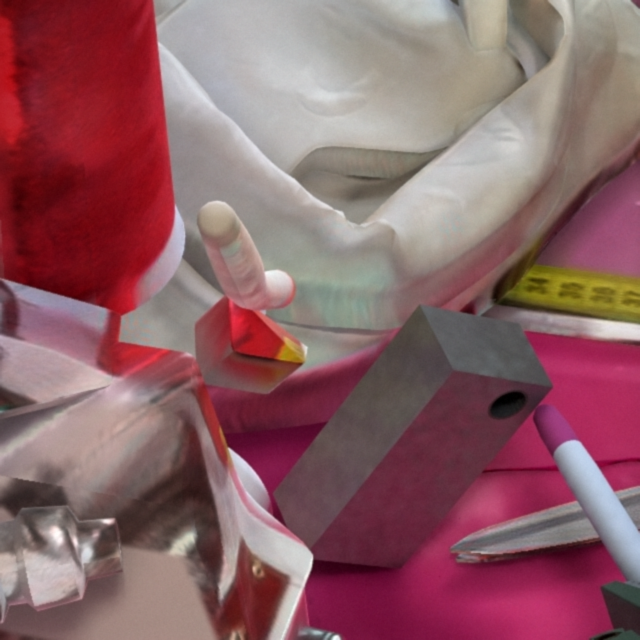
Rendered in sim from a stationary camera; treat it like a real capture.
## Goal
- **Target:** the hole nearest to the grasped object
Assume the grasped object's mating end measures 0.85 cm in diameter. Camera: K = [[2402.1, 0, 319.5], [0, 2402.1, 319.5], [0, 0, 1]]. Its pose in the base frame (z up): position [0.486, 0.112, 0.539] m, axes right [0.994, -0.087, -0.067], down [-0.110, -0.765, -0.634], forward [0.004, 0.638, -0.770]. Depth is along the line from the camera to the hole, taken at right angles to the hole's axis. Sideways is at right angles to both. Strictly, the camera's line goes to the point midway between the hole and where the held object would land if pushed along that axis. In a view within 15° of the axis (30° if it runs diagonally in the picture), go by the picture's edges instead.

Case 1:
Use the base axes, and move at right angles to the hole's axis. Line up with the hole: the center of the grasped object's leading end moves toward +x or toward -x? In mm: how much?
8.9 mm -x
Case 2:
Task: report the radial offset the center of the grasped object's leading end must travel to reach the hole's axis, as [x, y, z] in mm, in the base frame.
[-8.9, -2.4, 5.7]
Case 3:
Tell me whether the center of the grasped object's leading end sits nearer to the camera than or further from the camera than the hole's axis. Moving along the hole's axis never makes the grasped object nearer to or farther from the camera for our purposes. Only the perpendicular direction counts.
further
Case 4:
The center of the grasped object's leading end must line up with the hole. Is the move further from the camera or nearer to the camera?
nearer
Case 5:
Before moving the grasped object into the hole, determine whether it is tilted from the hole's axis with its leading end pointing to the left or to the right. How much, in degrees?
2.7 degrees left
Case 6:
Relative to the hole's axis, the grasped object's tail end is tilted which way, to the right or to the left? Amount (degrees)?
2.7 degrees right
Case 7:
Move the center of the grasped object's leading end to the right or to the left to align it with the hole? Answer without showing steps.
left
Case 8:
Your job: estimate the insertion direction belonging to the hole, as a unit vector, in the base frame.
[-0.26, 0.97, 0.00]
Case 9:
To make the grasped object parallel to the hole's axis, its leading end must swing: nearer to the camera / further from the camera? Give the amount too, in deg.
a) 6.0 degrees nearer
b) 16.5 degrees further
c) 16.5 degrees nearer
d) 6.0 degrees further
a
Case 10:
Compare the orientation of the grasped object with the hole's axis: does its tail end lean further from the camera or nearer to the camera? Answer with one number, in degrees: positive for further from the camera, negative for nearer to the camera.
-6.0
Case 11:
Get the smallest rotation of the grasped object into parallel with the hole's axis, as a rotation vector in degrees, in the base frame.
[6, 2, -1]
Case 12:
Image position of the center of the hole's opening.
[507, 404]
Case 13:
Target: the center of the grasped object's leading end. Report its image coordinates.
[541, 409]
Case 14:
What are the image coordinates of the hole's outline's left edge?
[491, 413]
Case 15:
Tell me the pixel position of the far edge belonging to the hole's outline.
[513, 414]
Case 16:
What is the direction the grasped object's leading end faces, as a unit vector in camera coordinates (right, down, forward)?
[-0.34, -0.63, 0.70]
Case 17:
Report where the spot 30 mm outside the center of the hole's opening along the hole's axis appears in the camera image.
[553, 490]
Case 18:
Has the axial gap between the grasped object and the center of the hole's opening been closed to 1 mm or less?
yes
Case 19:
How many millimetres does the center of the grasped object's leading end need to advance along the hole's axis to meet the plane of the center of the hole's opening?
1.0 mm
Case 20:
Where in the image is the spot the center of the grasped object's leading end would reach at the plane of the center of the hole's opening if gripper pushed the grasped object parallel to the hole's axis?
[540, 407]
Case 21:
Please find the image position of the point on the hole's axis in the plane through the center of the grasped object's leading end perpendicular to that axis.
[509, 407]
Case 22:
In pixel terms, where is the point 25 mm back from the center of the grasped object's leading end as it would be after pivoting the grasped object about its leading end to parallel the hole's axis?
[579, 480]
